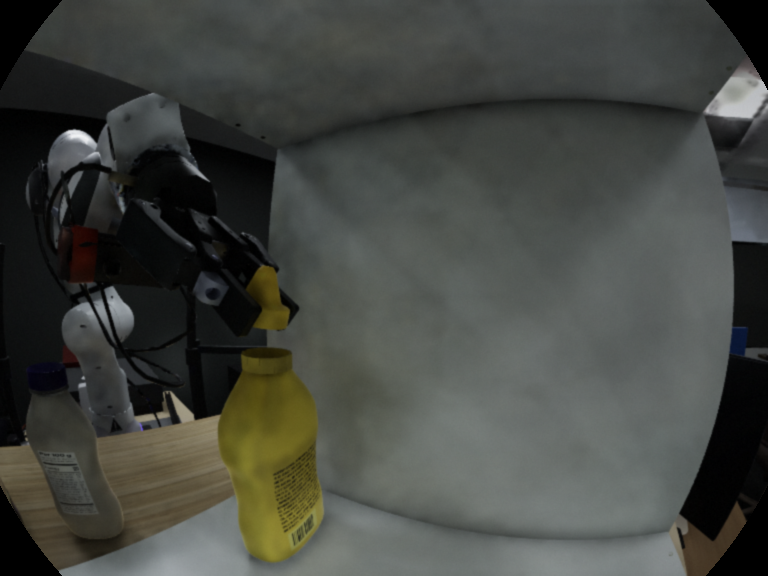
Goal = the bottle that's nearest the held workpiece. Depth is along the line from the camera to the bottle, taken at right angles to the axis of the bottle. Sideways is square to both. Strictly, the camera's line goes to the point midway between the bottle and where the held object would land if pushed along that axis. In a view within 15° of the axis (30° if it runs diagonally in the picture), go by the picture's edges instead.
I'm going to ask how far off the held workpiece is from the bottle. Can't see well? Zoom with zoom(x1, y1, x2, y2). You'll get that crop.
zoom(190, 220, 340, 370)
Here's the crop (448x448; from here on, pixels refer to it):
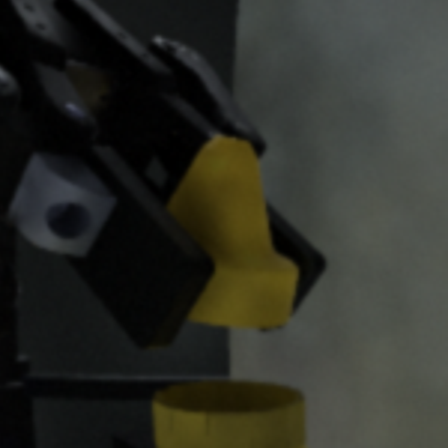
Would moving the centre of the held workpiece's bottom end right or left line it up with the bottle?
Right
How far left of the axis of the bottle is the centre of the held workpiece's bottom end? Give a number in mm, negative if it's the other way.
+5.1
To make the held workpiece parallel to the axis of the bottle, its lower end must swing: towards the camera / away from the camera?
Towards
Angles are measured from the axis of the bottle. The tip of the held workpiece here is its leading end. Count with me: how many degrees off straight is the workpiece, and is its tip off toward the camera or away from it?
5 degrees, away from the camera.
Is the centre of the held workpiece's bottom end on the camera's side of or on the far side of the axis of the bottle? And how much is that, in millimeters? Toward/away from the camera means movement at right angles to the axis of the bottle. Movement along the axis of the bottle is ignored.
Unclear from this view: somewhere between 0.0 mm and 13.0 mm to the far side. A closer look or another angle would help.
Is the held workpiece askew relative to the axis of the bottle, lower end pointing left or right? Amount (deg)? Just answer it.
10° left
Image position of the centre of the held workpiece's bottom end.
[202, 303]
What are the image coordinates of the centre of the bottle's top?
[228, 395]
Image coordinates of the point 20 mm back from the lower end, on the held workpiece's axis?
[218, 210]
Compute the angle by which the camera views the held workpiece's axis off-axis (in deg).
78
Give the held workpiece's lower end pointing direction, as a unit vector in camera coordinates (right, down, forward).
[-0.21, 0.98, 0.01]
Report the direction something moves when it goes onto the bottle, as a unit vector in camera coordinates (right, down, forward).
[-0.02, 1.00, 0.00]
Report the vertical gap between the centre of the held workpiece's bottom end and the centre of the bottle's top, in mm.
18.6
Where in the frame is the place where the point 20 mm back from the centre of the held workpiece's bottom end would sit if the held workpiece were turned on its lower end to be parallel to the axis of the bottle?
[203, 208]
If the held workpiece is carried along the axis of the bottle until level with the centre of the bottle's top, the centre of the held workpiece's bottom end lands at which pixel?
[204, 389]
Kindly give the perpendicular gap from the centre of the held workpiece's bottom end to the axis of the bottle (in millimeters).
8.1
